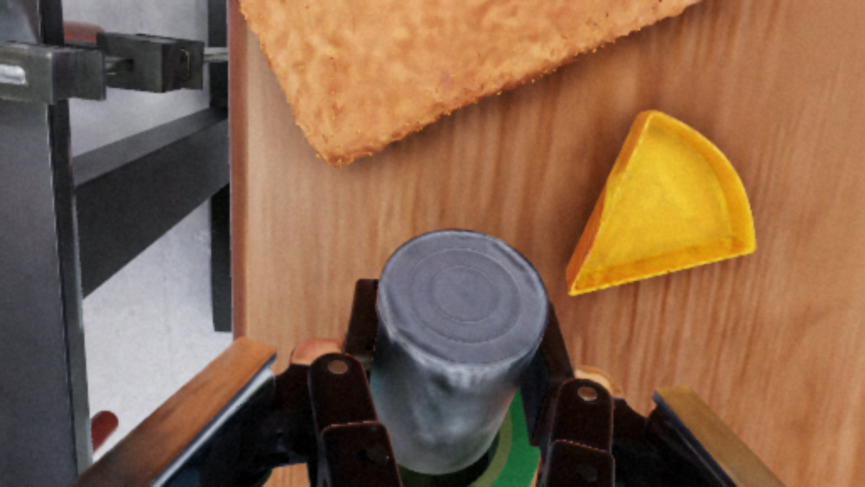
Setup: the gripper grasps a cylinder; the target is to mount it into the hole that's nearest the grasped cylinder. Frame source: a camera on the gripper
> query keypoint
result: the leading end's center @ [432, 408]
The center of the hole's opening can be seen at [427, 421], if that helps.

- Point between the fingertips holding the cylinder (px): [451, 313]
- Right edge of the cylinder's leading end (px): [497, 428]
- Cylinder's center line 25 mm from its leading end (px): [443, 367]
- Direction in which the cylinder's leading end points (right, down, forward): [-0.13, 0.64, 0.75]
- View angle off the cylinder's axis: 28 degrees
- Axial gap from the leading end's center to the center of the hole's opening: 4.4 mm
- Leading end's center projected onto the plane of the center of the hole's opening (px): [430, 414]
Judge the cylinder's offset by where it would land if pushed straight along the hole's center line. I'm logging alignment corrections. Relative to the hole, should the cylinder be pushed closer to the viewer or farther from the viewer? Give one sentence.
It should be pushed closer to the viewer.
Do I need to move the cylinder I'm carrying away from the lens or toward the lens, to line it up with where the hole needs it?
I need to move it toward the lens.
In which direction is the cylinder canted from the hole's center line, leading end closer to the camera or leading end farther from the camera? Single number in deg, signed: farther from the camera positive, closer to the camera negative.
-2
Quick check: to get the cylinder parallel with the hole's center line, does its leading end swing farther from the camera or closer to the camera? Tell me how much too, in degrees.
2 degrees farther
